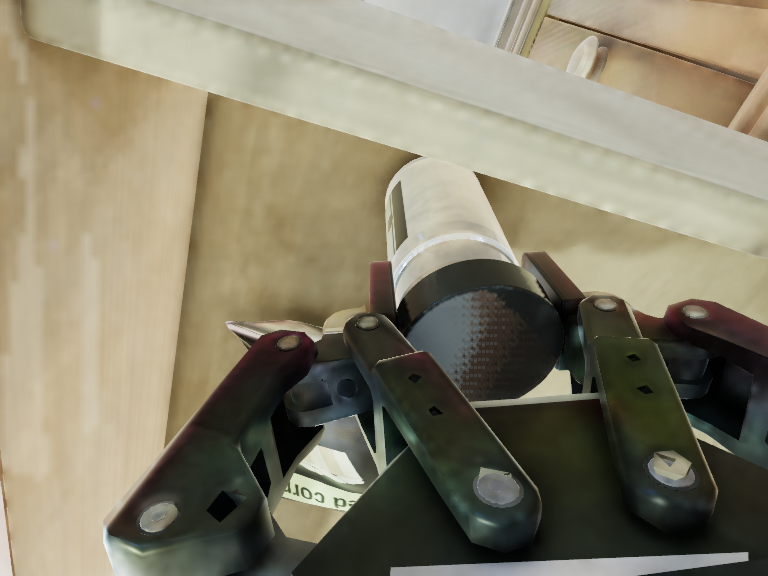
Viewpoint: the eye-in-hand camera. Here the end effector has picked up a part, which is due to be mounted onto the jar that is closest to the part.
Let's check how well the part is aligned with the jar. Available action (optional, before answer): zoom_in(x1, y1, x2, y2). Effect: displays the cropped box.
zoom_in(350, 220, 610, 480)
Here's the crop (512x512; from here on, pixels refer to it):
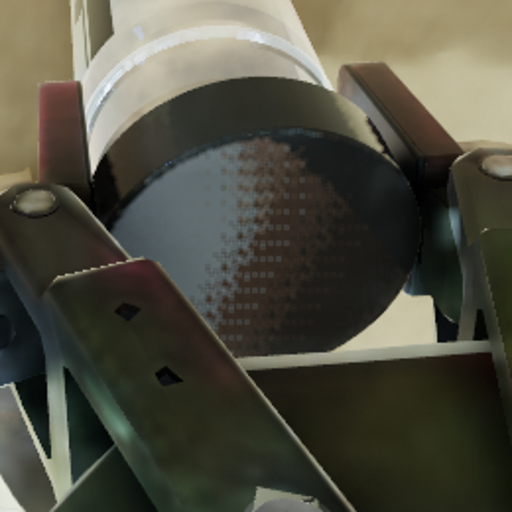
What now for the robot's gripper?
Swing the part's rear end 4° to the left and 4° toward the viewer, pivoting on its leading end. Move the part 1.6 mm to the left and 2.4 mm away from the viewer. Then push it straight on.
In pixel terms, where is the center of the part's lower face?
(237, 207)
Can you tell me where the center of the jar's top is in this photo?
(221, 191)
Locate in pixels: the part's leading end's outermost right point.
(390, 165)
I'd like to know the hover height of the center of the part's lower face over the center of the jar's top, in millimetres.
7.7
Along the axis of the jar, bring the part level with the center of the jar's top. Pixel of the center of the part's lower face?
(229, 176)
